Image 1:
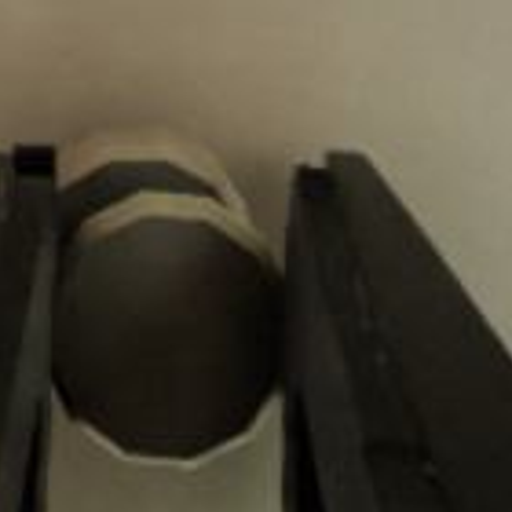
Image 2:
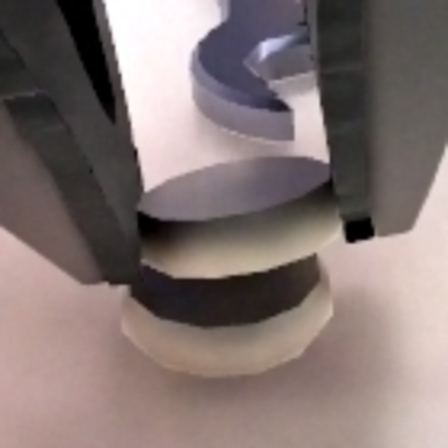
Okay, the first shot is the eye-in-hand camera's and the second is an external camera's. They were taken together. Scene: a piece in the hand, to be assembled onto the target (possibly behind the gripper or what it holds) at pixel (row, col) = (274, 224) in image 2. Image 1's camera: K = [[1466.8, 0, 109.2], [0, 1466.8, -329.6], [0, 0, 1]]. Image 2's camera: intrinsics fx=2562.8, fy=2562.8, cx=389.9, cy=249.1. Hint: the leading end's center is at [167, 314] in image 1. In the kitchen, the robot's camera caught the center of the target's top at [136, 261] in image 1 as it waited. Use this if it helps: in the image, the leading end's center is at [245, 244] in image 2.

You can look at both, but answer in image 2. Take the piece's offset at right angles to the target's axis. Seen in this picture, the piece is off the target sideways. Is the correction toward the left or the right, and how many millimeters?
Toward the left, 1.7 mm
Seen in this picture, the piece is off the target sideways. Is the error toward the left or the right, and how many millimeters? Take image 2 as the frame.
Toward the right, 1.7 mm
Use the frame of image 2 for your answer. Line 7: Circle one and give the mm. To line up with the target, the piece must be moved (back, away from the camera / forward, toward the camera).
Back, away from the camera, 1.8 mm
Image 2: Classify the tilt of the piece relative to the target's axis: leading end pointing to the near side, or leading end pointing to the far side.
Near side
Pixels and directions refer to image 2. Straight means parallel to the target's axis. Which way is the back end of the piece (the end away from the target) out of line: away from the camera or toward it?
Away from the camera
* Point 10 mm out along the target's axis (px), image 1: [153, 345]
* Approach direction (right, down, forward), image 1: [-0.09, -0.12, 0.99]
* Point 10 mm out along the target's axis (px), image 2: [216, 158]
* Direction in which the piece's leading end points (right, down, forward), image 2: [0.16, 0.94, 0.30]
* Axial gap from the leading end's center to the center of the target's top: 3.6 mm
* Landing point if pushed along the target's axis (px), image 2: [248, 285]
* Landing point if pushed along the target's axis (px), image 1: [160, 285]
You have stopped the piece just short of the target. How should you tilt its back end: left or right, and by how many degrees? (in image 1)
Right, 3°
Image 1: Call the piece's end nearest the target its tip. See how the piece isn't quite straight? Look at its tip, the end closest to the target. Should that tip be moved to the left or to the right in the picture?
Left
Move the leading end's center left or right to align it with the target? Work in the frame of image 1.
Left
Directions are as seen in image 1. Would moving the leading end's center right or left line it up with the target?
Left
